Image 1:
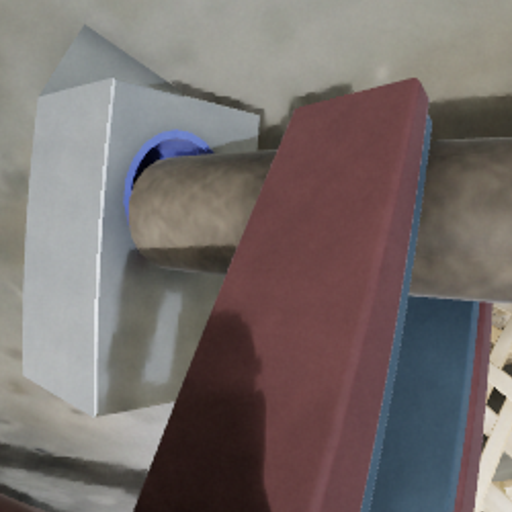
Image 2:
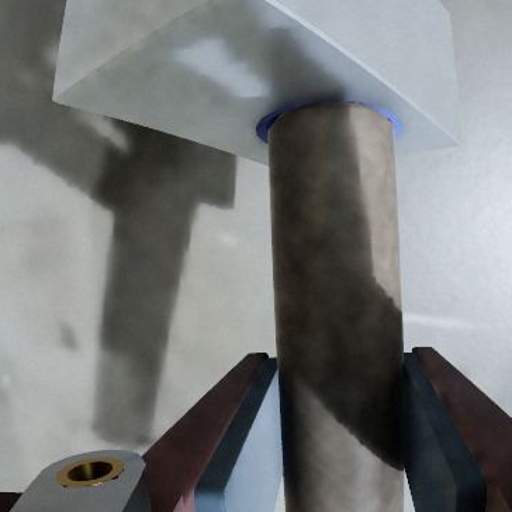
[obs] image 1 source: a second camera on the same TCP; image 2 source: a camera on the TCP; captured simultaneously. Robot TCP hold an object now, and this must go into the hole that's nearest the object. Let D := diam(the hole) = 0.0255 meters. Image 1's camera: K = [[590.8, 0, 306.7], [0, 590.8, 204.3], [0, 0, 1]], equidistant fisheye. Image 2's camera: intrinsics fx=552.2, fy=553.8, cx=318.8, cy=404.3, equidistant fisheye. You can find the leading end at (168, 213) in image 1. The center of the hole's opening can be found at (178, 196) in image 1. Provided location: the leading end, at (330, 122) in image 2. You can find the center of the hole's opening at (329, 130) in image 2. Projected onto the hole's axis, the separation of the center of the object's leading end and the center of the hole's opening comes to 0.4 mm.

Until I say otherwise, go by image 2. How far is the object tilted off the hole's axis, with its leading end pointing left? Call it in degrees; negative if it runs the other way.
1
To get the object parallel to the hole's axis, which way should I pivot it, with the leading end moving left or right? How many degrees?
Right, 1°
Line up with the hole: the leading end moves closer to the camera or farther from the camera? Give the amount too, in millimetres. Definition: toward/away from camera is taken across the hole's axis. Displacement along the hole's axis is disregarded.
Farther, 4.8 mm
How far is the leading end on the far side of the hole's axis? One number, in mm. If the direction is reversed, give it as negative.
-4.8
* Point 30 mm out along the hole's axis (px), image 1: (281, 199)
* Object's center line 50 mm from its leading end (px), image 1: (364, 217)
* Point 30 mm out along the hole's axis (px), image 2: (332, 275)
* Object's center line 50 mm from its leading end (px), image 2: (340, 382)
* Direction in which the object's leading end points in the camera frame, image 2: [-0.04, -0.99, -0.13]
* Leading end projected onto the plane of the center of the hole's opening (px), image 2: (330, 121)
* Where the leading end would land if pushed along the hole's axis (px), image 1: (167, 213)
